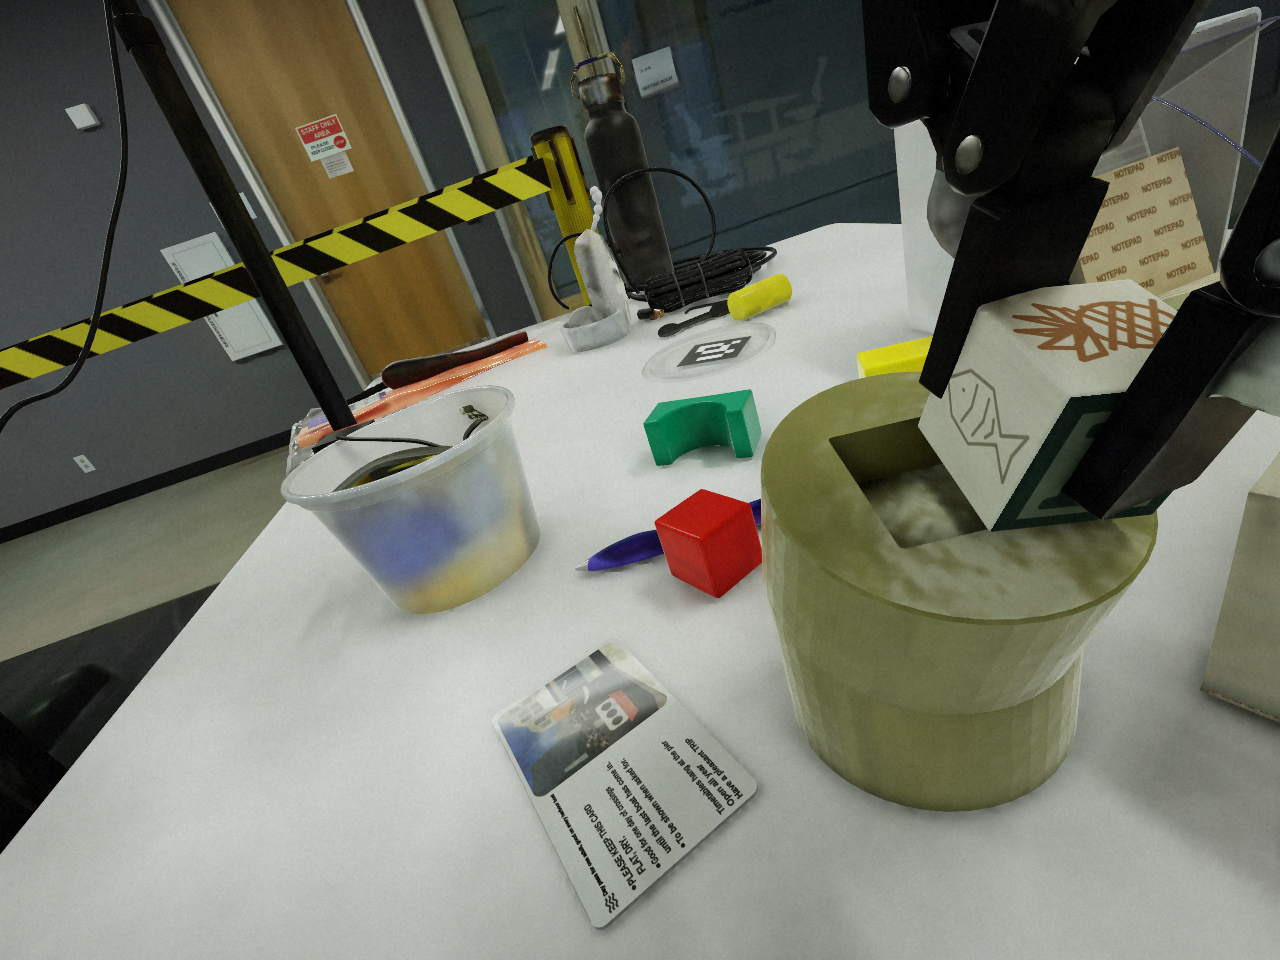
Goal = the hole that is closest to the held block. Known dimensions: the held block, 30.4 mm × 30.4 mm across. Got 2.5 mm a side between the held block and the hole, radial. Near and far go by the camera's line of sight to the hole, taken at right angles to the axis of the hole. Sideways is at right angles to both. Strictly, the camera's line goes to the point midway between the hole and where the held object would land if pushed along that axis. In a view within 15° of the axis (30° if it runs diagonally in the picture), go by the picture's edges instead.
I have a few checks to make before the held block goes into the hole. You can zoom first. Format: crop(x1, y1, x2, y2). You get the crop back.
crop(530, 120, 1280, 870)
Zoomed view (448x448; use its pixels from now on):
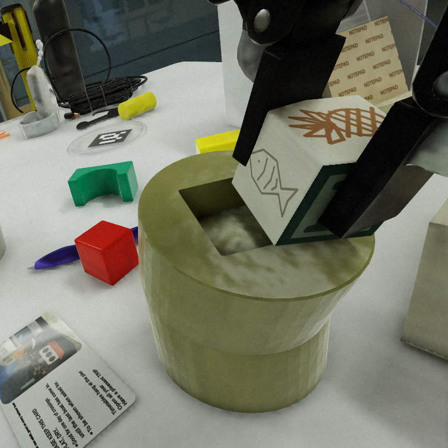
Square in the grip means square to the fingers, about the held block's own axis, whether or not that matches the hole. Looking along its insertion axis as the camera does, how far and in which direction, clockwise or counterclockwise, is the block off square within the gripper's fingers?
It's 14.9° clockwise off square in the fingers.
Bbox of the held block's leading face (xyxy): [230, 174, 372, 247]
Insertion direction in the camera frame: [0.16, 0.71, 0.69]
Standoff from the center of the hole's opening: 6.5 mm
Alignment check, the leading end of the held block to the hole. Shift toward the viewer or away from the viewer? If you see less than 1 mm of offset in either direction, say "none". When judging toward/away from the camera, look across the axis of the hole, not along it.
none
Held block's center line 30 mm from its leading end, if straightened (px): (328, 127)
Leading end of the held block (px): (294, 207)
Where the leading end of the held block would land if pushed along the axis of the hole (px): (289, 221)
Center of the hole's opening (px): (244, 209)
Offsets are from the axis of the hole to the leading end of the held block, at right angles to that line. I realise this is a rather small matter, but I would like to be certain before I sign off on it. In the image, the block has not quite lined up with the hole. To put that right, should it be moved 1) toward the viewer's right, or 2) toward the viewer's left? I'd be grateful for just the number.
2
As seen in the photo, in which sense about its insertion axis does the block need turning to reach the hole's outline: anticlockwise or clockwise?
anticlockwise
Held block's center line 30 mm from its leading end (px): (341, 127)
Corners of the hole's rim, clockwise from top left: (177, 190), (262, 170), (325, 231), (221, 257)
